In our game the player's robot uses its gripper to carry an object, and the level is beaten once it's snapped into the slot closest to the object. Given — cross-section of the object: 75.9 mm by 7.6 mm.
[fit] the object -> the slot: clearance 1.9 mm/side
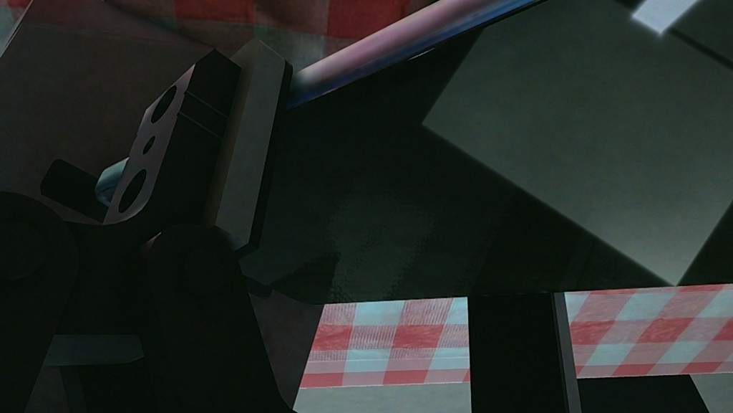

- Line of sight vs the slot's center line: 25 degrees
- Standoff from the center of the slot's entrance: 16.6 mm
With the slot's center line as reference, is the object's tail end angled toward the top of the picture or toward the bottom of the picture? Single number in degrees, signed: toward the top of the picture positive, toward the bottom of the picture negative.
1
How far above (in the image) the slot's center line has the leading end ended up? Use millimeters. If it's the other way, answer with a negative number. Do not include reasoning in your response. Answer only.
-5.5
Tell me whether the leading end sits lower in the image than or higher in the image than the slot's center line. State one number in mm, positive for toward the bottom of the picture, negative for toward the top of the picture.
5.5
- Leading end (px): (212, 246)
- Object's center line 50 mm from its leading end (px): (315, 226)
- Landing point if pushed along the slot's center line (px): (187, 251)
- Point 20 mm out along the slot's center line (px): (203, 229)
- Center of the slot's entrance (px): (173, 236)
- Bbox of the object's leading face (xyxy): [102, 184, 302, 300]
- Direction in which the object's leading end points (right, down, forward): [-0.66, 0.15, 0.73]
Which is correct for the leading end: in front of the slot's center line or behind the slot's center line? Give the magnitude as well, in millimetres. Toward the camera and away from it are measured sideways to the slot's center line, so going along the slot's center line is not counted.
Behind, 3.7 mm
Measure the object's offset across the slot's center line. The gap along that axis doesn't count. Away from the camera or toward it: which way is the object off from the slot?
away
